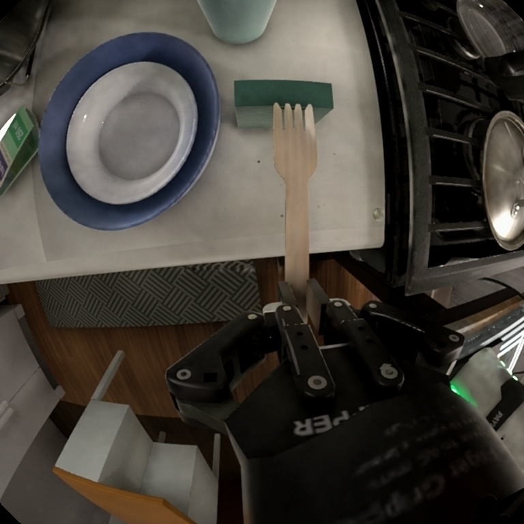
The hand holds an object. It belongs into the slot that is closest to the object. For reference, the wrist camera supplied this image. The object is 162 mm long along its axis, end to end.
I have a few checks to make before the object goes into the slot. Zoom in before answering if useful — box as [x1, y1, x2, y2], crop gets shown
[180, 50, 380, 250]
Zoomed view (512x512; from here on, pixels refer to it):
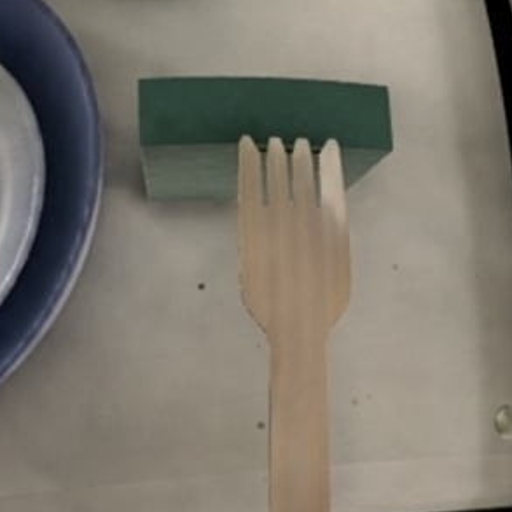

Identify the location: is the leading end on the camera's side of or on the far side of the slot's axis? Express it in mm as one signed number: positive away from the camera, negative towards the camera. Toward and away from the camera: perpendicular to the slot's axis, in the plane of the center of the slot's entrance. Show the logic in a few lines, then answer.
Leading end at [288, 138], slot at [289, 151]
Gap along the axis ≈ 1.8 mm
Pushed straight in, it lands at [288, 132]
Its miss has a component of 19.1 px towards the camera
Scale that way ≈ 1.12 px/mm
Offset = 19.1 / 1.12 = 17.1 mm
So: -17.1
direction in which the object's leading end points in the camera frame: [-0.03, -0.97, -0.25]
